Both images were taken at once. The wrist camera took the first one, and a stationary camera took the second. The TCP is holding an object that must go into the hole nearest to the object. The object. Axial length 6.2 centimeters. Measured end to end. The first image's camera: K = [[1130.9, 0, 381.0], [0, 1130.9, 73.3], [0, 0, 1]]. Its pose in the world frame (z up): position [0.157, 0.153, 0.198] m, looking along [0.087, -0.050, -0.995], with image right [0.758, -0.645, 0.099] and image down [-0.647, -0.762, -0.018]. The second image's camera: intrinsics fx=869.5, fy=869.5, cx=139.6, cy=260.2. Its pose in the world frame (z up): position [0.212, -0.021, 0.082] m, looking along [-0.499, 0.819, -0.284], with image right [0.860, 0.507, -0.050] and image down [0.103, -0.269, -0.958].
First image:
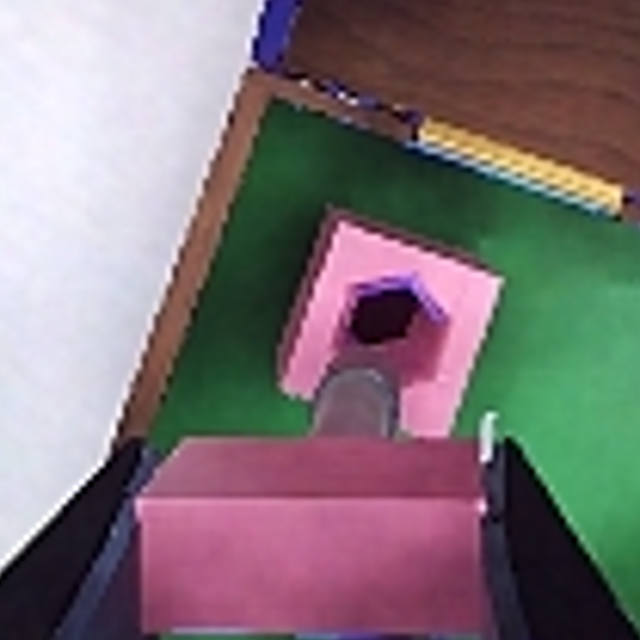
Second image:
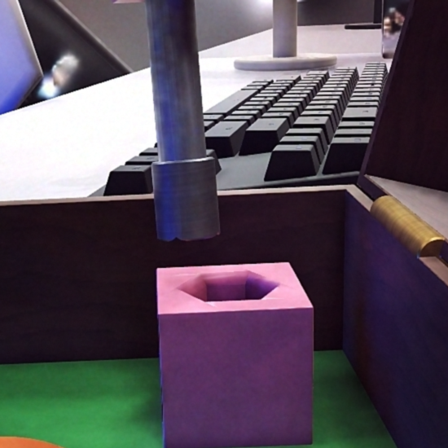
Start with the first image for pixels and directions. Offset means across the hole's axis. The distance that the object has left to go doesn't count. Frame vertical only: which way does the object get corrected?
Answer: Toward the top

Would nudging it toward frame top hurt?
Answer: No

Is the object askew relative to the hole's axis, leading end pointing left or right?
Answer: right

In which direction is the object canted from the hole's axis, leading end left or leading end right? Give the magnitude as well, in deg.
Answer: right, 9°

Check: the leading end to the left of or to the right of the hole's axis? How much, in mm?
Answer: left, 5.1 mm

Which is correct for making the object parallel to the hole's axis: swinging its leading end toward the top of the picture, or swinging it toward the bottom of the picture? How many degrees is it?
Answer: up, 1°
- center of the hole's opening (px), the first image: [392, 334]
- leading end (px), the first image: [362, 385]
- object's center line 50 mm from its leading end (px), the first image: [324, 516]
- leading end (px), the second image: [189, 237]
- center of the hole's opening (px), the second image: [228, 285]
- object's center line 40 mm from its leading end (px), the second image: [170, 10]
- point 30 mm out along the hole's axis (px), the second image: [224, 119]
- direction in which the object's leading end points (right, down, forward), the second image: [0.09, 0.99, 0.14]
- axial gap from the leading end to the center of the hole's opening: 8.6 mm
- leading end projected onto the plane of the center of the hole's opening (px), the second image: [190, 282]
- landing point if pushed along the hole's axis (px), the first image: [357, 370]

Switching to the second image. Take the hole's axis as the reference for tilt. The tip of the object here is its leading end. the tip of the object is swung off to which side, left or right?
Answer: right
